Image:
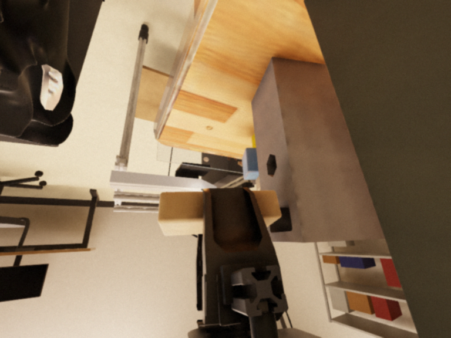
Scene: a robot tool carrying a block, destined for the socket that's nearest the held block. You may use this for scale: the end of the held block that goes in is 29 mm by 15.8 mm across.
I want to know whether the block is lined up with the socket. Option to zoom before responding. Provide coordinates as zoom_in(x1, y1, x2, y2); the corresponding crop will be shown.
zoom_in(110, 60, 350, 300)
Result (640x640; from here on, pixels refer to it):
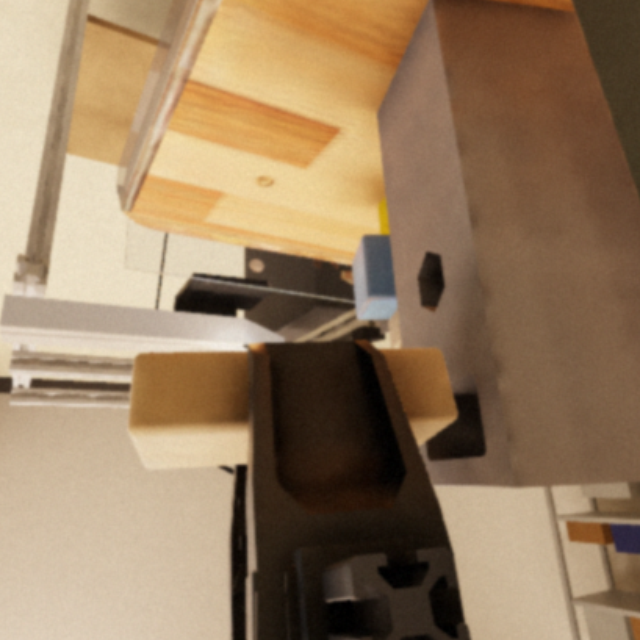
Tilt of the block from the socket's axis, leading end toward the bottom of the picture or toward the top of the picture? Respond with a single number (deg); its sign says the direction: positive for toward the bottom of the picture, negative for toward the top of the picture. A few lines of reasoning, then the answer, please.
Leading end at [426, 404]
50 mm back along its center line: [197, 412]
If it were straight, that would be at [197, 407]
The difference has a component of 4.5 px toward the bottom of the picture
At about 5.01 px/mm, that's 4.5 / 5.01 = 0.9 mm
Its rear end leans asin(0.9 / 50) = 1° that way, so its leading end points toward the top of the picture
So: -1
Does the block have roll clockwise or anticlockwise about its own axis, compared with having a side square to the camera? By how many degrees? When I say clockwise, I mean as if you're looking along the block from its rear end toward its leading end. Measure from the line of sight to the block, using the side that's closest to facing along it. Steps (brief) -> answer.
Across its leading end, its midline runs from [419, 371] to [434, 439]
Square to the camera, that would run from [423, 369] to [429, 440]
So it's rolled about 18° anticlockwise
So: 18° anticlockwise
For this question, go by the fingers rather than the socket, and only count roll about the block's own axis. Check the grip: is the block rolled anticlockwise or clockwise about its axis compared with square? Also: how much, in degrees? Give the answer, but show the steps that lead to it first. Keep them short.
Across its leading end, its midline runs from [419, 371] to [434, 439]
Square in the fingers, that would run from [419, 371] to [434, 438]
So it's rolled about 1° clockwise
So: 1° clockwise
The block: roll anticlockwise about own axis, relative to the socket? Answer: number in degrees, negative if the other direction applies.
11
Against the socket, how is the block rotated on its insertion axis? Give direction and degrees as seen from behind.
Anticlockwise 11°
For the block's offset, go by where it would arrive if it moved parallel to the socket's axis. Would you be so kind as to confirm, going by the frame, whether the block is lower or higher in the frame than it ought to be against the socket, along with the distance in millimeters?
Higher, 3.8 mm
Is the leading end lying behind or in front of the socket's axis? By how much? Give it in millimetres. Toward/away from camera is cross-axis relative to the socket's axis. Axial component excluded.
7.9 mm in front
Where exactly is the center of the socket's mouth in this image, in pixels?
[449, 420]
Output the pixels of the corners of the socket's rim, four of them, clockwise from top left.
[420, 394], [474, 371], [487, 456], [427, 461]
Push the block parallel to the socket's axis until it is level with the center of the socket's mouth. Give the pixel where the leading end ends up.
[463, 403]
